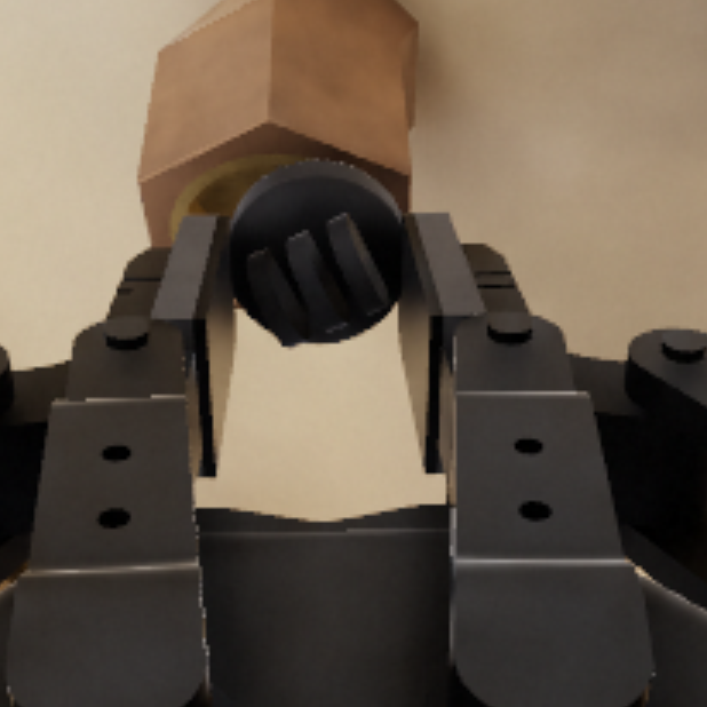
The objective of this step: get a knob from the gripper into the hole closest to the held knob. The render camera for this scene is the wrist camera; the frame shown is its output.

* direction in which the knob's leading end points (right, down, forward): [-0.03, -0.31, 0.95]
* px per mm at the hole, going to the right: 6.1
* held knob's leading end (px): (317, 241)
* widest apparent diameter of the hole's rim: 188 px
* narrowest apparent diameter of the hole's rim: 127 px
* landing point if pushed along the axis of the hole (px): (316, 198)
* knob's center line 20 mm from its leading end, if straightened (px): (319, 347)
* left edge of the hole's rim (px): (183, 232)
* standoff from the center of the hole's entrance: 9 mm
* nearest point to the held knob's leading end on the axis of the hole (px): (277, 275)
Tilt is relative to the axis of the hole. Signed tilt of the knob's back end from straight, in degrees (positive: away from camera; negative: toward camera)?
-24°
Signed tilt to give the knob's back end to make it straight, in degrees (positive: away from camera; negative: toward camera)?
+24°
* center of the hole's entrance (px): (278, 233)
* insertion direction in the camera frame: [-0.03, -0.67, 0.74]
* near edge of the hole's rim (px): (277, 164)
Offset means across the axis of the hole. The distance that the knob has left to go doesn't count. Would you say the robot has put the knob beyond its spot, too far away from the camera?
No
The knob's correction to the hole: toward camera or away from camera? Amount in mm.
Away from camera, 8 mm.
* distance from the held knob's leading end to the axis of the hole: 10 mm
